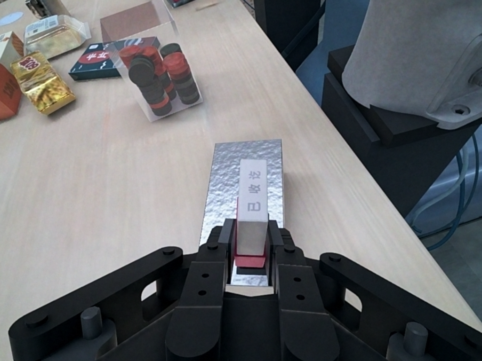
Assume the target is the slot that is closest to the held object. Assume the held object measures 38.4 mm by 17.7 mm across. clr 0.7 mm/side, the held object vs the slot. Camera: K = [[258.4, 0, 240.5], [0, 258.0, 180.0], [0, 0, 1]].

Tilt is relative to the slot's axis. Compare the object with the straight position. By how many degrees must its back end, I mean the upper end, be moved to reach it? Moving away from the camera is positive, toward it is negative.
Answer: +4°
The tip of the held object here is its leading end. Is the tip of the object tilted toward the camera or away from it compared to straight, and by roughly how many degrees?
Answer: Away from the camera, 4°
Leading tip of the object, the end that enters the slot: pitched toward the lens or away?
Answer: Away
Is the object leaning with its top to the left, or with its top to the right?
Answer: Top to the right
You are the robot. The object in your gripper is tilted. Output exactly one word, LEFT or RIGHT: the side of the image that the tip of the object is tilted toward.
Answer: LEFT
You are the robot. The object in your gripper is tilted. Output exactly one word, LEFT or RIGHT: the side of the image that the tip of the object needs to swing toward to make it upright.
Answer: RIGHT
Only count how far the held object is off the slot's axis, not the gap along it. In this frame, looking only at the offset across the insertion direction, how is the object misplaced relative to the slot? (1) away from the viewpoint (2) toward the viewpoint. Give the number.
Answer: 2
